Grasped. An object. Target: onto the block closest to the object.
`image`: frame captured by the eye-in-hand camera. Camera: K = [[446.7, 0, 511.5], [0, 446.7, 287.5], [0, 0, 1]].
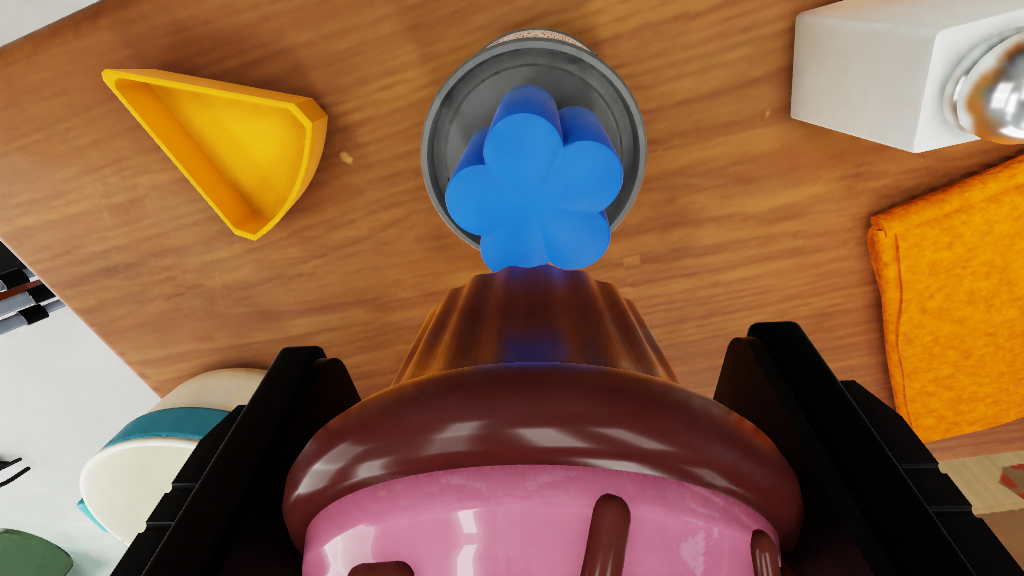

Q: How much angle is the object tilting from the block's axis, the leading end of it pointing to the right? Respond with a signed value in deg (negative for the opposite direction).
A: -1
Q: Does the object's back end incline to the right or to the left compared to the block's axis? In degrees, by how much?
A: 1° right
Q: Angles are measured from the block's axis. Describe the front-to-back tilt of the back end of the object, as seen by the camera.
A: Leaning away from the camera
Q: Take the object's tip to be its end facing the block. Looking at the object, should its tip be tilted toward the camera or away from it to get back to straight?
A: away
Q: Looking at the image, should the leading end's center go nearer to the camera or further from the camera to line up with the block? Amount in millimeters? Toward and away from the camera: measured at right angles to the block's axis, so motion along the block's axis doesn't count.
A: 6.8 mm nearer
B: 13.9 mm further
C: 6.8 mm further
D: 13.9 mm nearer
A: A
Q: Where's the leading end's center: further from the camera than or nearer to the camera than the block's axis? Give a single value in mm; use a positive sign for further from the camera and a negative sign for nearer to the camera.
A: 6.8
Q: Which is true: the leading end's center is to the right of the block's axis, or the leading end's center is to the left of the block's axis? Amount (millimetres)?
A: 0.3 mm right
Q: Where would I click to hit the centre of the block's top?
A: [535, 206]
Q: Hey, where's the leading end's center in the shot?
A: [533, 344]
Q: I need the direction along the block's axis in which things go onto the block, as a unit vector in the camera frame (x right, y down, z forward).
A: [0.05, -0.54, 0.84]
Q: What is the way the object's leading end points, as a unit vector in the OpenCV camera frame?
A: [0.03, -0.68, 0.73]
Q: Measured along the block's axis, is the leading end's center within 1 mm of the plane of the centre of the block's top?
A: no
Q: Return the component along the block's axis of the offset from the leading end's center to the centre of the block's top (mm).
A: 37.5
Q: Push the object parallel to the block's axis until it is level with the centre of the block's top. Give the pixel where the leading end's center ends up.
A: [535, 235]
